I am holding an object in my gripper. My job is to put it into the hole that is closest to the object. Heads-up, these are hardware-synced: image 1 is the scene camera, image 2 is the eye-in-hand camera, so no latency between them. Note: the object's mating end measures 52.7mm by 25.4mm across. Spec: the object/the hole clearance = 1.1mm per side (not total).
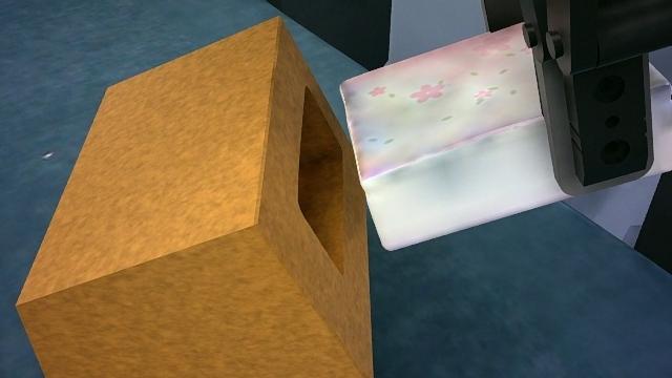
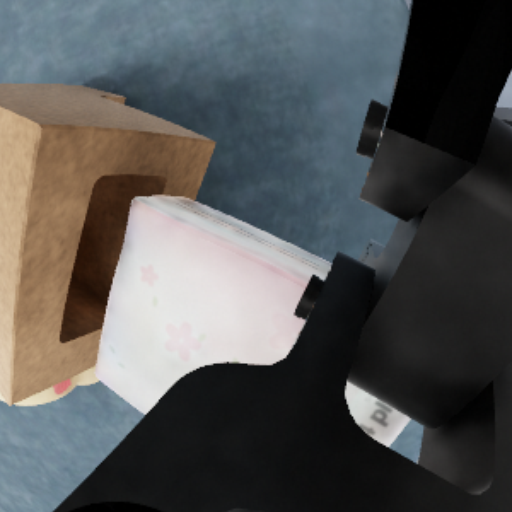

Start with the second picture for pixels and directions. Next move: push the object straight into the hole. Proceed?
No. Swing the object's back end 9° down in the image, pivoting on its leading end. Twist it 4° counterclockwise, as seen from its back end. Then push it straight in.
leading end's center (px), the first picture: [357, 160]
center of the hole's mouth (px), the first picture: [322, 173]
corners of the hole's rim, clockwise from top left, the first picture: [304, 79], [342, 148], [343, 278], [296, 206]
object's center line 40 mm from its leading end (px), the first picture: [502, 114]
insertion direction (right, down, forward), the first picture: [-0.91, 0.31, 0.27]
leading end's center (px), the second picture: [133, 285]
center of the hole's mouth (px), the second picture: [109, 264]
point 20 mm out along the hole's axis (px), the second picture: [158, 304]
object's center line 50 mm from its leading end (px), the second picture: [300, 383]
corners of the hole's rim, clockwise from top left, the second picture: [92, 175], [169, 174], [120, 320], [56, 346]
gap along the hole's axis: 10.4 mm
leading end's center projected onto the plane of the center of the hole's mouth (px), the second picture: [108, 264]
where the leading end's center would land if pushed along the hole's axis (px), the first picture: [322, 173]
